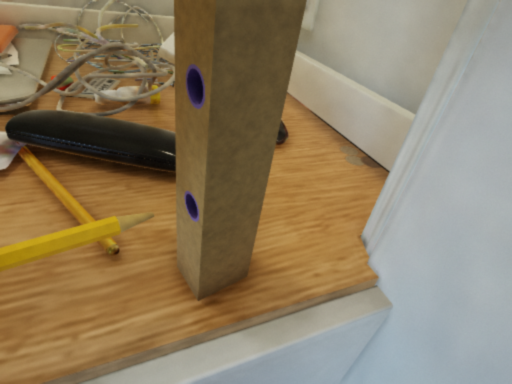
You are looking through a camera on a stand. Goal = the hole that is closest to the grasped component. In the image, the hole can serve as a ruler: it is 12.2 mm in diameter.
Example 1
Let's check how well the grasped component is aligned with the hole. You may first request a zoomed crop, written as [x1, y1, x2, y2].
[60, 130, 220, 290]
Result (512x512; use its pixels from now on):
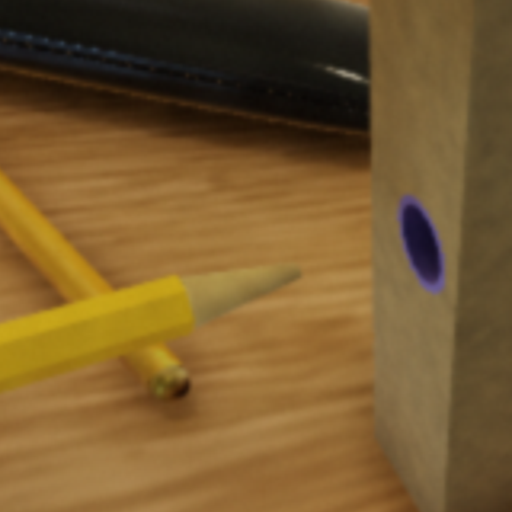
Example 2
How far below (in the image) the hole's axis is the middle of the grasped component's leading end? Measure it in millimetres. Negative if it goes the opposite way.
-2
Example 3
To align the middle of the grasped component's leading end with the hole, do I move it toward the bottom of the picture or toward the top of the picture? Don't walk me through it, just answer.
down
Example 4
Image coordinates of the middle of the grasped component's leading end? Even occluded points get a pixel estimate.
(298, 270)
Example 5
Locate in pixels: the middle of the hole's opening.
(420, 244)
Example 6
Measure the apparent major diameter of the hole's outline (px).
84
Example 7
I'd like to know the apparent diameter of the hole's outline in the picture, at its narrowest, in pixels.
30
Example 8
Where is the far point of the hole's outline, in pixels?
(407, 248)
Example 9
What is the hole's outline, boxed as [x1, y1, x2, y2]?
[402, 203, 440, 284]
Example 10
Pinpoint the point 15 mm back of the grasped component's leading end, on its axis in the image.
(181, 304)
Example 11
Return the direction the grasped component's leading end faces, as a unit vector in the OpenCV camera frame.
[0.79, -0.25, 0.56]
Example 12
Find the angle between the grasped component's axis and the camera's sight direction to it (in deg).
75
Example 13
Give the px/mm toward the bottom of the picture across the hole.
6.9
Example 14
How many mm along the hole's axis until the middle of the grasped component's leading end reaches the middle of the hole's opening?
18 mm
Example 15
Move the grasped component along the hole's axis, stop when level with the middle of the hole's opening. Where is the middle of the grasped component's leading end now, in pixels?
(421, 232)
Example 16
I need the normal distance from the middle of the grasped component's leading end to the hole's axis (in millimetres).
2
